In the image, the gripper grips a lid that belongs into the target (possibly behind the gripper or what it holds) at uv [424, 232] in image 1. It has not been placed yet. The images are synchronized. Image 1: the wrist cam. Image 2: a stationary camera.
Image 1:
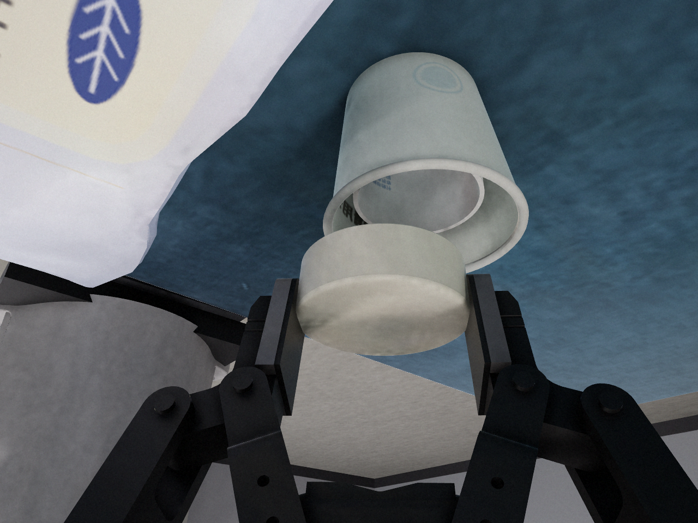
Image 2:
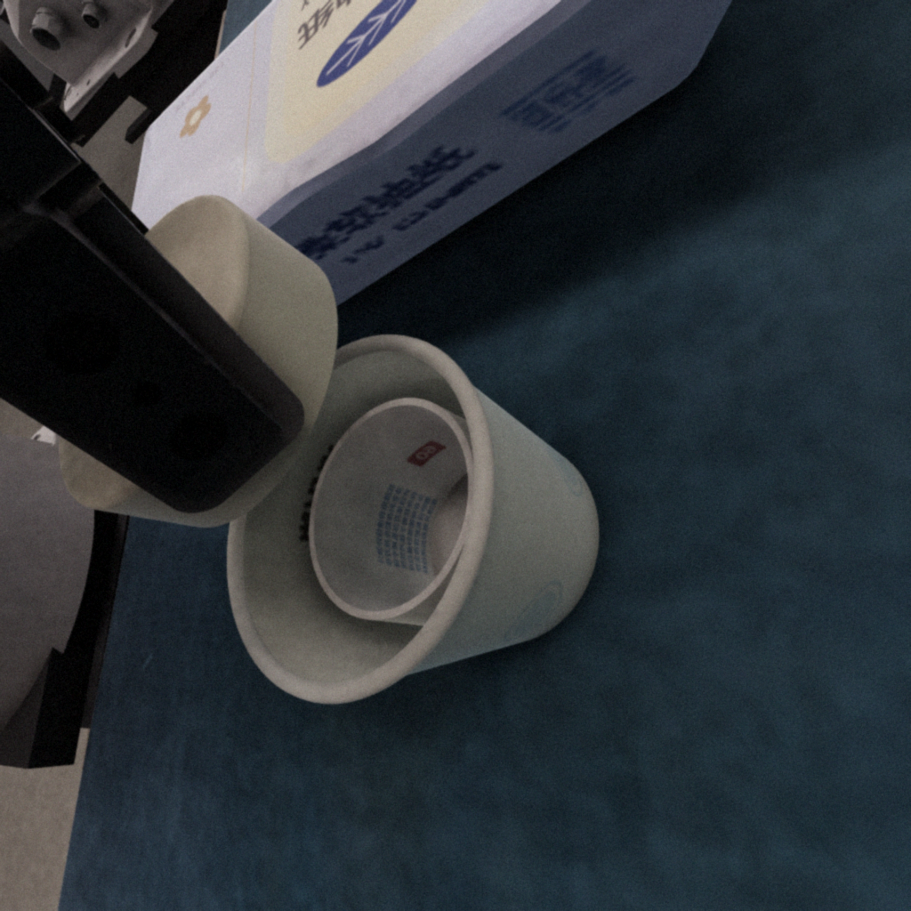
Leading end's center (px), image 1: x=382, y=270
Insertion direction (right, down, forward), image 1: [0.02, -0.85, 0.52]
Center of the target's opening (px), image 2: x=334, y=504
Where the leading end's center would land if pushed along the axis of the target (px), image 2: x=329, y=423
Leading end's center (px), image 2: x=239, y=386
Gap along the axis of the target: 22.0 mm
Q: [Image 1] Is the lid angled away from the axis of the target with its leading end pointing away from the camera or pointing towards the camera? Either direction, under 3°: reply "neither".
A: neither
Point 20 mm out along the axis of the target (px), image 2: x=248, y=480
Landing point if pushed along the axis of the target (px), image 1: x=381, y=216
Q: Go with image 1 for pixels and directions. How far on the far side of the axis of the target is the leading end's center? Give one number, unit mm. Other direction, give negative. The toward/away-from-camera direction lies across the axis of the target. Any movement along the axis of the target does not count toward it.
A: -11.1
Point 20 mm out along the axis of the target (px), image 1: x=427, y=279
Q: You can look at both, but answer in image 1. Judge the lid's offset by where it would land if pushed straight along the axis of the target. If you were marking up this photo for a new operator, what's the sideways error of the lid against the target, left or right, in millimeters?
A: Left, 14.9 mm
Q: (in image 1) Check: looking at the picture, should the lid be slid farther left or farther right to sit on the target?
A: Farther right
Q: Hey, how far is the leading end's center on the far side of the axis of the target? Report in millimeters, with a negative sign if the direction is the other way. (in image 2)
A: 10.5
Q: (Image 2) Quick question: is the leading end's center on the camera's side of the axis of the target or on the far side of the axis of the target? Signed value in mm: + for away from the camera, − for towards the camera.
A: 10.5
